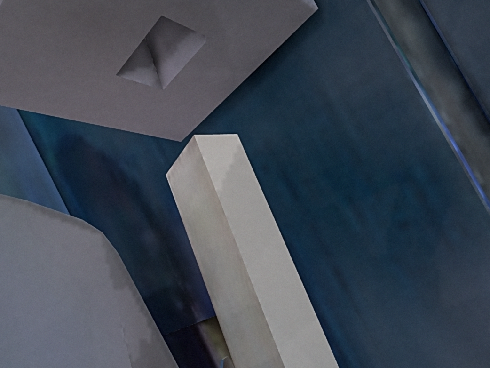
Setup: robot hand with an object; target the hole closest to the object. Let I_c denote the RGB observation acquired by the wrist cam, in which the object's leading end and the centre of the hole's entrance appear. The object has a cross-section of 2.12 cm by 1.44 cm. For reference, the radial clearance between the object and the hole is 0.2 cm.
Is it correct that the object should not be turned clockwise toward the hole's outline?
No
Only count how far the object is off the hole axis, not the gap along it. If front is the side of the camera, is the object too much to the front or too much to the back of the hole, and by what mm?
Too much to the back, 7 mm.
